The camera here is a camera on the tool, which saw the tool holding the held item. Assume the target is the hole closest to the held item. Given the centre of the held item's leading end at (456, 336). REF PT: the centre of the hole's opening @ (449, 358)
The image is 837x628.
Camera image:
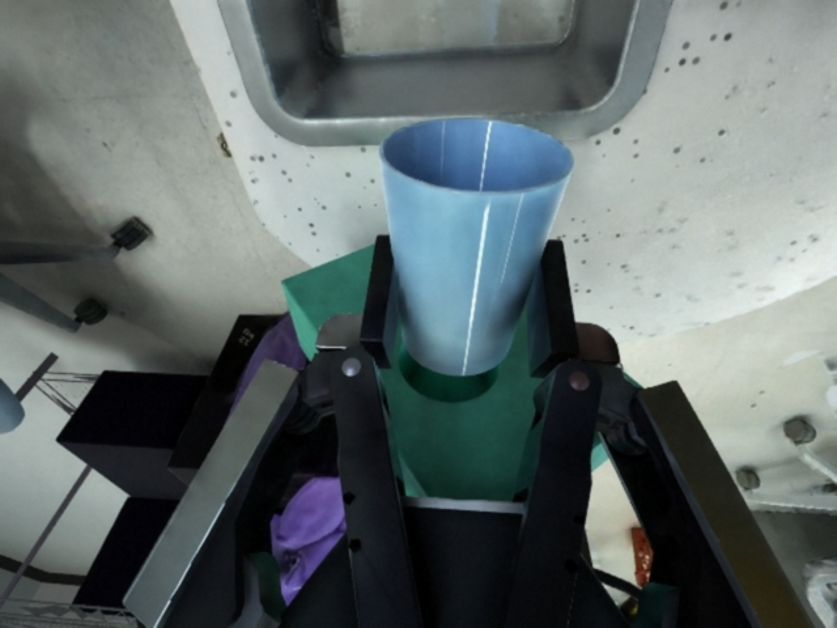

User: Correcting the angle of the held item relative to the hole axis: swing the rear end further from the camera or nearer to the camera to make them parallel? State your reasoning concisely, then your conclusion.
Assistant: Leading end at (456, 336)
50 mm back along its center line: (469, 207)
If it were straight, that would be at (470, 216)
The difference has a component of 9.5 px further from the camera
At about 2.08 px/mm, that's 9.5 / 2.08 = 4.6 mm
Its rear end leans asin(4.6 / 50) = 5° that way, so its leading end points nearer to the camera
=> Nearer
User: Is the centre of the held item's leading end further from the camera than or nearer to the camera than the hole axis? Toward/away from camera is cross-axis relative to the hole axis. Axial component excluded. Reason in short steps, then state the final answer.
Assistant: Leading end at (456, 336), hole at (449, 358)
Gap along the axis ≈ 31.0 mm
Pushed straight in, it lands at (450, 385)
Its miss has a component of 26.7 px nearer to the camera
Scale that way ≈ 1.97 px/mm
Offset = 26.7 / 1.97 = 13.6 mm
=> Nearer
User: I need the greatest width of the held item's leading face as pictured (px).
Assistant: 109 px
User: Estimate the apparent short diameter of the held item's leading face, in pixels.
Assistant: 76 px
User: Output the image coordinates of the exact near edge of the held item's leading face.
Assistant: (451, 377)
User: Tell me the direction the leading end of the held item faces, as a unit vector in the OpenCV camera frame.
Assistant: [-0.01, 0.75, 0.67]
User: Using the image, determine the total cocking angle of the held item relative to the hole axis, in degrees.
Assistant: 5 deg
